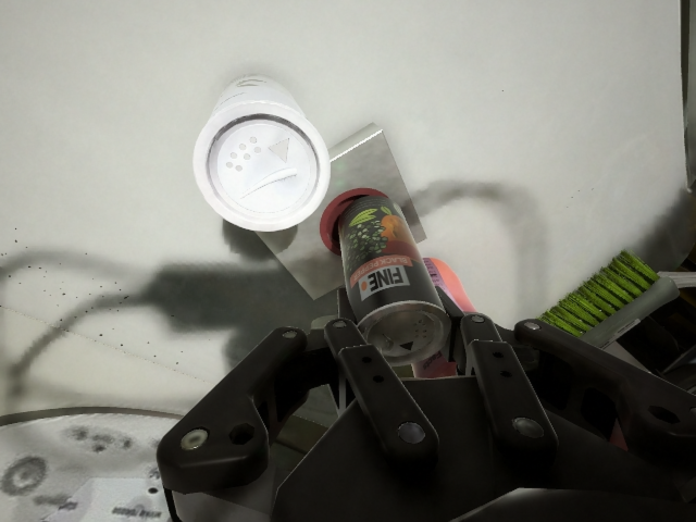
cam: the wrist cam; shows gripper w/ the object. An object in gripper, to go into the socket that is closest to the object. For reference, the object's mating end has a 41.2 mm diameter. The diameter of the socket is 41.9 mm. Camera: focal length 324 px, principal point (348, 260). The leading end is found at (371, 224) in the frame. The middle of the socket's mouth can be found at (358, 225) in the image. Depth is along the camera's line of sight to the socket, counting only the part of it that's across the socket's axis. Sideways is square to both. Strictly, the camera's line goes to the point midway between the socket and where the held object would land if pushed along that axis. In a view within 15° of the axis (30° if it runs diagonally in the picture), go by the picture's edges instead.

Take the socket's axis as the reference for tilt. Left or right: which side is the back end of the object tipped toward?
Left
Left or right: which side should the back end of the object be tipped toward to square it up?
Right
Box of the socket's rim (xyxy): [326, 194, 390, 252]
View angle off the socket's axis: 33°
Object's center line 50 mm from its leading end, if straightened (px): (398, 273)
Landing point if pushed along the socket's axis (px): (369, 221)
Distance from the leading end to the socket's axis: 6.9 mm
